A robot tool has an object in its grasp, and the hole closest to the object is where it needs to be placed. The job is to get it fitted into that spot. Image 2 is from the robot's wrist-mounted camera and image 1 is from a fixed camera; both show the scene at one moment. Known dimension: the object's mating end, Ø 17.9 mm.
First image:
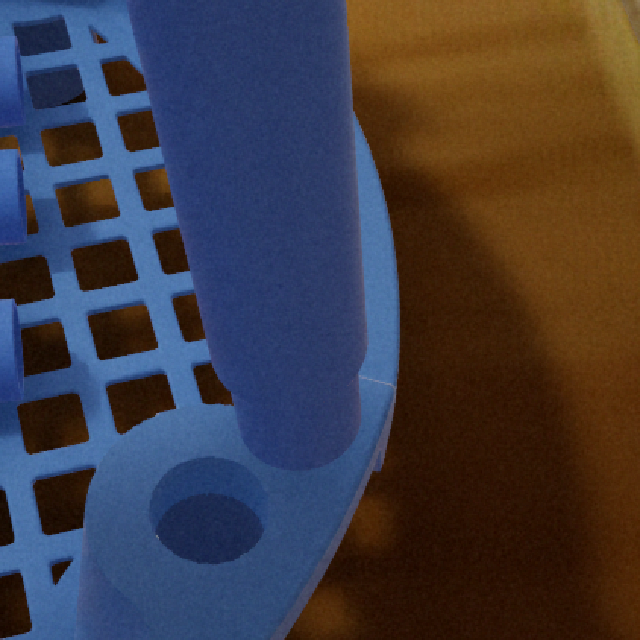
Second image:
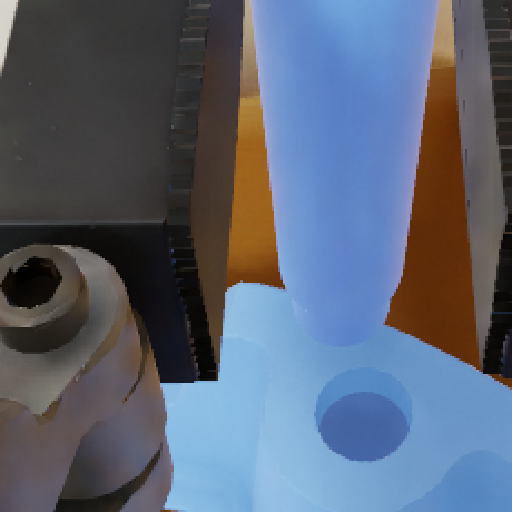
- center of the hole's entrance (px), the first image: (209, 508)
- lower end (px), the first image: (299, 419)
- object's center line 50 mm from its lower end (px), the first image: (266, 198)
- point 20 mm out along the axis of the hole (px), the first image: (210, 443)
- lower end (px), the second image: (341, 301)
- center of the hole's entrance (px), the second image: (363, 413)
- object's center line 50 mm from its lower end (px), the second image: (342, 187)
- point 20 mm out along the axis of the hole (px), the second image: (363, 369)
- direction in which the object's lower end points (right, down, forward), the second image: [-0.03, 0.51, 0.86]
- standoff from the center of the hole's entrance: 22 mm
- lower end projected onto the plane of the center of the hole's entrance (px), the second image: (343, 351)
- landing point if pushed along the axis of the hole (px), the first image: (292, 491)
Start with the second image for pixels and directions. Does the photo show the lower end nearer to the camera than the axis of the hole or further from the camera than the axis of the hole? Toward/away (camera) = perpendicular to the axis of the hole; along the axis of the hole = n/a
further
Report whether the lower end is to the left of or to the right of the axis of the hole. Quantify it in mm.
left, 4 mm
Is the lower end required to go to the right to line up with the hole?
yes
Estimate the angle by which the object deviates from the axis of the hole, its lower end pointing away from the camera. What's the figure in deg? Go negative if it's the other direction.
8
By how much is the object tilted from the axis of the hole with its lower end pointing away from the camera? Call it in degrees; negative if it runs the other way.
8
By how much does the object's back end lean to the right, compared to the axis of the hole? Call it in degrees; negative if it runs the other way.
1
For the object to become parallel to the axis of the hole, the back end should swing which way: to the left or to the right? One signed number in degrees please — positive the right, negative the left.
-1
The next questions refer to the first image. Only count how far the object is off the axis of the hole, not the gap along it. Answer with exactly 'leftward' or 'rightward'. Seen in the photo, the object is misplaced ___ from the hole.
rightward
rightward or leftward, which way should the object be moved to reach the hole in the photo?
leftward
